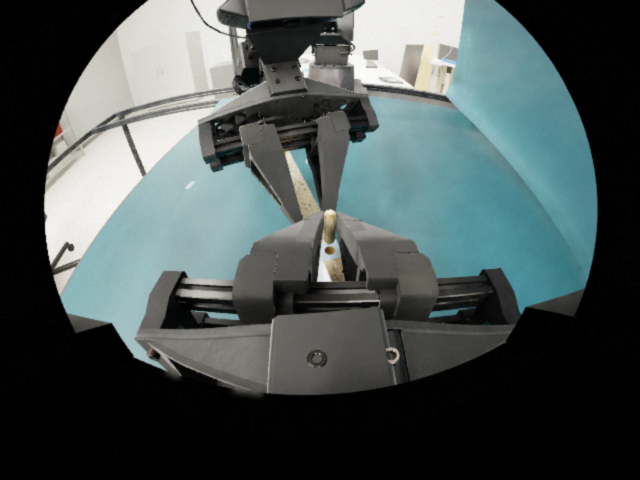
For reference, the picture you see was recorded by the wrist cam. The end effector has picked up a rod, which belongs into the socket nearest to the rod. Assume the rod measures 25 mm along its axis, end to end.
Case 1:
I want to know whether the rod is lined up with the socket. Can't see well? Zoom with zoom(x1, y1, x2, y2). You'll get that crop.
zoom(290, 200, 390, 300)
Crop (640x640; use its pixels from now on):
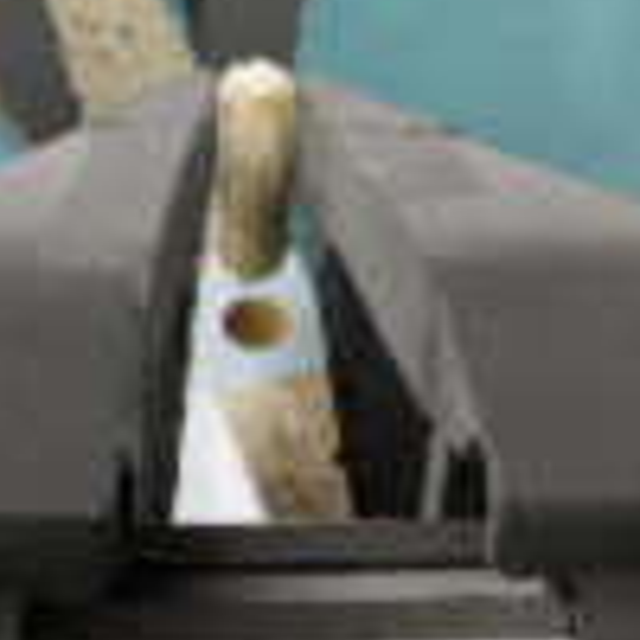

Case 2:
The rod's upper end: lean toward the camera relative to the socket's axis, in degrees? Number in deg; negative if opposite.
-7

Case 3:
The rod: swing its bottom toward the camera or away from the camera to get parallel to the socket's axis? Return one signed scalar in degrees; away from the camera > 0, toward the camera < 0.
7

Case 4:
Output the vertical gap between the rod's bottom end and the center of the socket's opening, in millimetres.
10 mm

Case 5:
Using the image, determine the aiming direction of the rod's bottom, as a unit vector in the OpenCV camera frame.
[0.00, 0.76, 0.65]

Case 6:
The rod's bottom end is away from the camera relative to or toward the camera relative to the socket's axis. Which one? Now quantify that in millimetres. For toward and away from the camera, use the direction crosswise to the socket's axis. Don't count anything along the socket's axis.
Away, 1 mm

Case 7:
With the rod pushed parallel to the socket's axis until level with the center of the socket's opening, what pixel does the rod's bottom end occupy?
[250, 318]

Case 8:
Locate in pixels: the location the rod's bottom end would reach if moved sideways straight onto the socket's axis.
[256, 267]

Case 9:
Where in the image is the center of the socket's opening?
[254, 323]

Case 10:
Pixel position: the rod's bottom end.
[252, 262]
